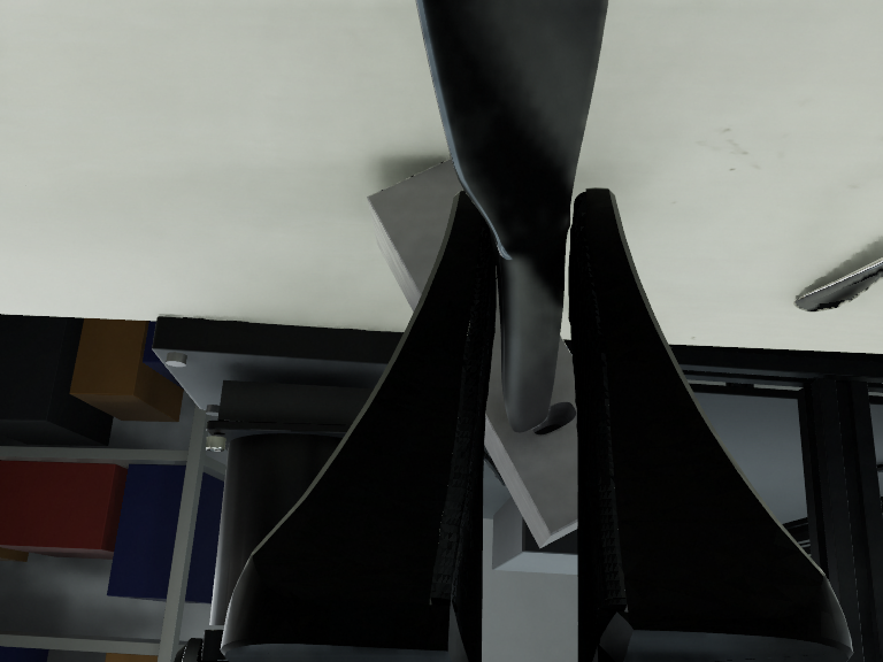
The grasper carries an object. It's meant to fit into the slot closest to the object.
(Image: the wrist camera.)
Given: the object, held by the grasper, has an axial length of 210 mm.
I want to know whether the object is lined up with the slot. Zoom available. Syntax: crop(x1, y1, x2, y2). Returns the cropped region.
crop(450, 380, 620, 550)
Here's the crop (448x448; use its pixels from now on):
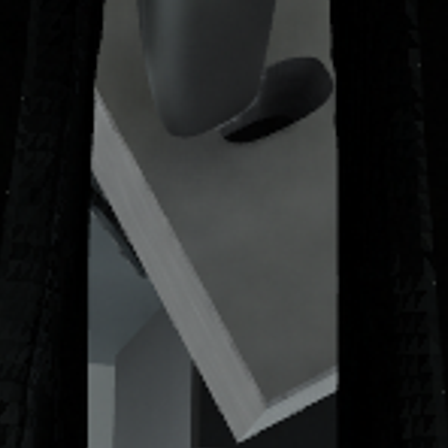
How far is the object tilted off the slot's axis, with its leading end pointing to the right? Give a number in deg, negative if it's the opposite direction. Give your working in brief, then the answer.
Leading end at (208, 105)
30 mm back along its center line: (208, 20)
If it were straight, that would be at (233, 20)
The difference has a component of 24.3 px to the left
At about 12.17 px/mm, that's 24.3 / 12.17 = 2.0 mm
Its back end leans asin(2.0 / 30) = 4° that way, so its leading end points to the right
Answer: 4
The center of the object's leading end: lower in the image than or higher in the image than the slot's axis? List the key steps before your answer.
Leading end at (208, 105), slot at (272, 99)
Gap along the axis ≈ 4.9 mm
Pushed straight in, it lands at (204, 117)
Its miss has a component of 18.0 px toward the bottom of the picture
Scale that way ≈ 10.12 px/mm
Offset = 18.0 / 10.12 = 1.8 mm
Answer: lower
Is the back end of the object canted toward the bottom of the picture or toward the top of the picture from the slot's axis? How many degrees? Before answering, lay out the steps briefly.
Leading end at (208, 105)
30 mm back along its center line: (208, 20)
If it were straight, that would be at (233, 20)
The difference has a component of 0.2 px toward the top of the picture
At about 11.73 px/mm, that's 0.2 / 11.73 = 0.0 mm
Its back end leans asin(0.0 / 30) = 0° that way
Answer: 0 degrees
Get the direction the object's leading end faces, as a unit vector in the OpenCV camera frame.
[0.09, 0.33, 0.94]
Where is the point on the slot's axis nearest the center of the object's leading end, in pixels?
(277, 87)
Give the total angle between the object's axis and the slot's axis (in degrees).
4
